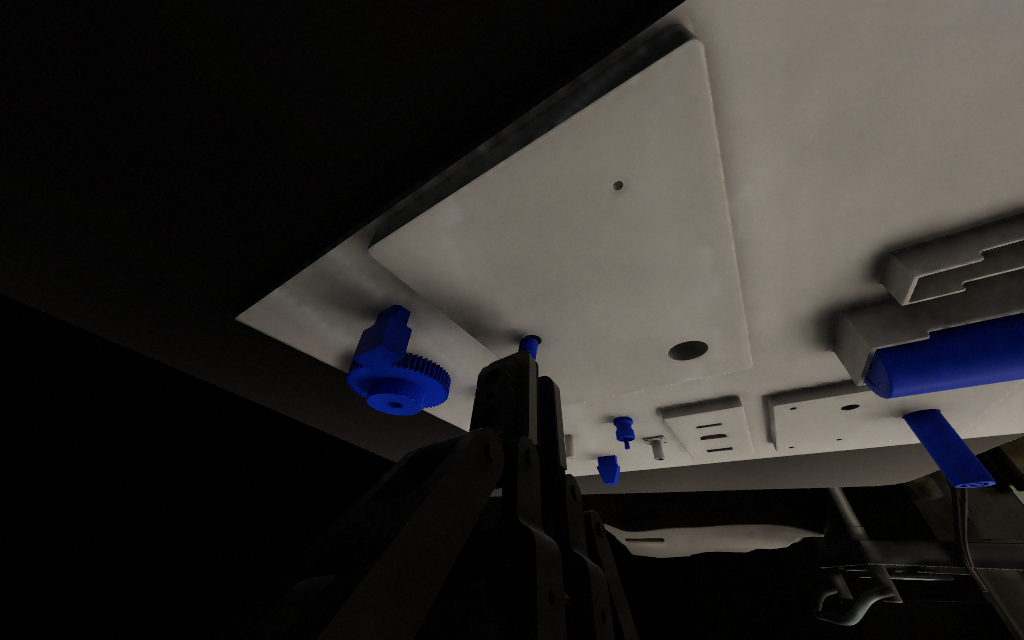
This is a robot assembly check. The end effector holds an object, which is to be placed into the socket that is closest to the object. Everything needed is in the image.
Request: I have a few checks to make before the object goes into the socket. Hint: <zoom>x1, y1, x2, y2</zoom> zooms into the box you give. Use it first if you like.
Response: <zoom>470, 300, 570, 400</zoom>
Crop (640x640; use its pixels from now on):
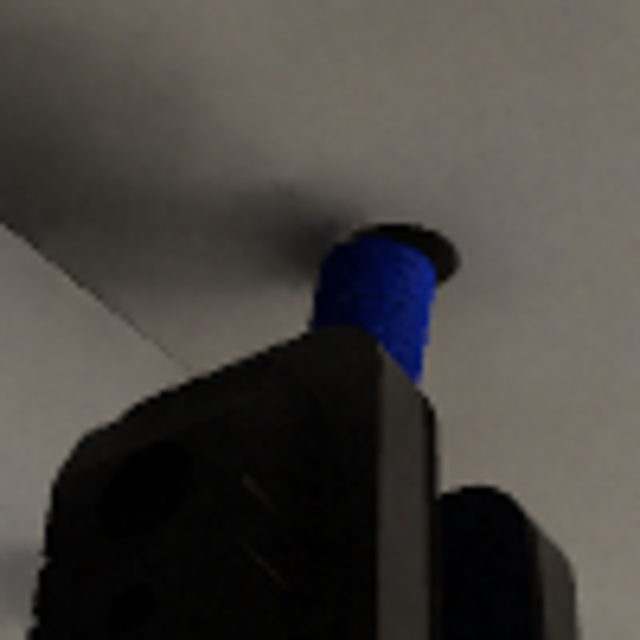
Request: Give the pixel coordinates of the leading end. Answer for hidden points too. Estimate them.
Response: (378,274)
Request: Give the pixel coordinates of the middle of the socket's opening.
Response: (394,261)
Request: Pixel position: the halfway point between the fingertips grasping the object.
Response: (332,569)
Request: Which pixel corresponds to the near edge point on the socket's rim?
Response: (394,225)
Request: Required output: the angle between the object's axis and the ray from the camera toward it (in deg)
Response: 52 degrees
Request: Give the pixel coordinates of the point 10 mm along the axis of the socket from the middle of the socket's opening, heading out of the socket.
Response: (393,381)
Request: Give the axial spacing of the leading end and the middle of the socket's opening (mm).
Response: 1.9 mm
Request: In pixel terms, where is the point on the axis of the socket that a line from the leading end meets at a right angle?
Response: (394,283)
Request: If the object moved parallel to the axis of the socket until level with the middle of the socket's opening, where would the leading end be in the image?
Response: (378,252)
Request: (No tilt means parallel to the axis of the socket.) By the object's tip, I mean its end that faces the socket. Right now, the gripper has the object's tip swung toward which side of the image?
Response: Right
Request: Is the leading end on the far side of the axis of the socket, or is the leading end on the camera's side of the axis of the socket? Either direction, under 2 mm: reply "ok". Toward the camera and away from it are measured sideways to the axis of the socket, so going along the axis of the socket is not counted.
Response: ok
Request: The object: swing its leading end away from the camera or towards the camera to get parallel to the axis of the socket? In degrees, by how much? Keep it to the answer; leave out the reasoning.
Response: Towards, 5 degrees
